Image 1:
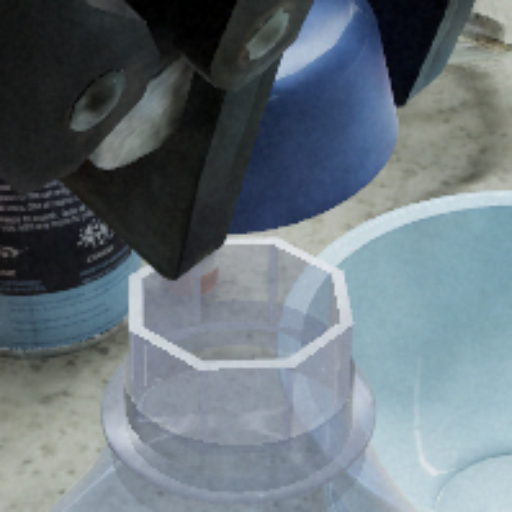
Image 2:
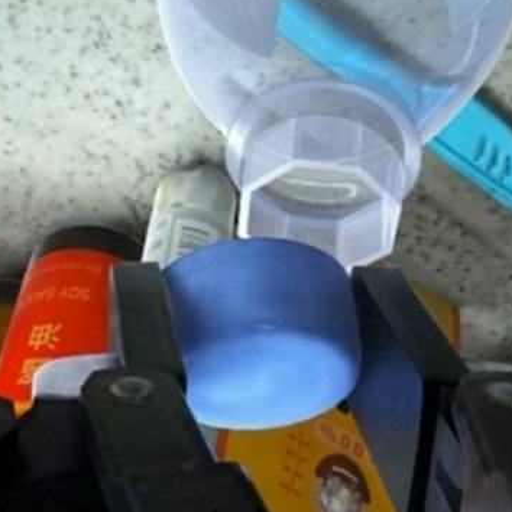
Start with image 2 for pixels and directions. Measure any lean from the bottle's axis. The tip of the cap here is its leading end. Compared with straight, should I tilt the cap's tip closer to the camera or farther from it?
Farther from the camera.
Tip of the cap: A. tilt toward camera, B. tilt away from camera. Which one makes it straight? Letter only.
B
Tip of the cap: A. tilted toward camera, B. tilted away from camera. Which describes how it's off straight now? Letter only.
A
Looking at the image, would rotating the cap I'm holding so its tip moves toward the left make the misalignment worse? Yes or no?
Yes
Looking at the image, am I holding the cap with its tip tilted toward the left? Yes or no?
Yes
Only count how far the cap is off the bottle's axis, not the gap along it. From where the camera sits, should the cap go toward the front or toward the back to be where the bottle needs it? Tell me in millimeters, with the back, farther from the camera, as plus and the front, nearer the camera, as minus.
-5.3 mm
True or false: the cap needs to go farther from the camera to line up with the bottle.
False
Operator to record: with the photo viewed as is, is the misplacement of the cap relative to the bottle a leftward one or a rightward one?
Leftward
